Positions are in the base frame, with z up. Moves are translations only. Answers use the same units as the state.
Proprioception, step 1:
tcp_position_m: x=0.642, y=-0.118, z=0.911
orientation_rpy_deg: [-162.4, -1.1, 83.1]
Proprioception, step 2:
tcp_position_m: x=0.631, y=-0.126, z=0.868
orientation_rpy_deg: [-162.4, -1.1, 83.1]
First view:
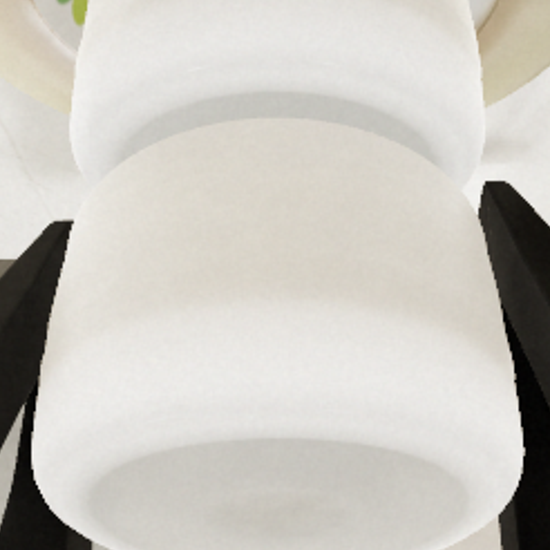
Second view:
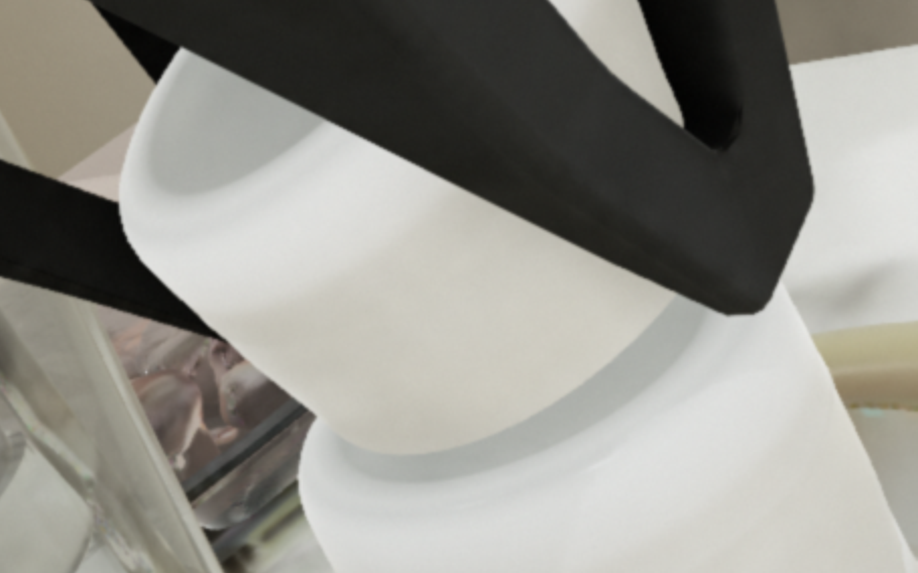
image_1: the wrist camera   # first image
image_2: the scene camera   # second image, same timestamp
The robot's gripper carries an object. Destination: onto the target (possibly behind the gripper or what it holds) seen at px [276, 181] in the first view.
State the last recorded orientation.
[-162.4, -1.1, 83.1]

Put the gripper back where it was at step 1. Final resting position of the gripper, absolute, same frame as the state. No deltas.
x=0.642, y=-0.118, z=0.911

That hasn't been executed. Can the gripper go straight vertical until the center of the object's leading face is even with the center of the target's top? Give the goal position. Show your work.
Now at x=0.631, y=-0.126, z=0.868
Move by x=0.000, y=0.000, z=-0.011
x: 0.631 + 0.000 = 0.631
y: -0.126 + 0.000 = -0.126
z: 0.868 - 0.011 = 0.857
Final answer: x=0.631, y=-0.126, z=0.857

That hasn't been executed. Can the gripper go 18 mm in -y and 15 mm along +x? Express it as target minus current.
x=0.015, y=-0.018, z=0.000
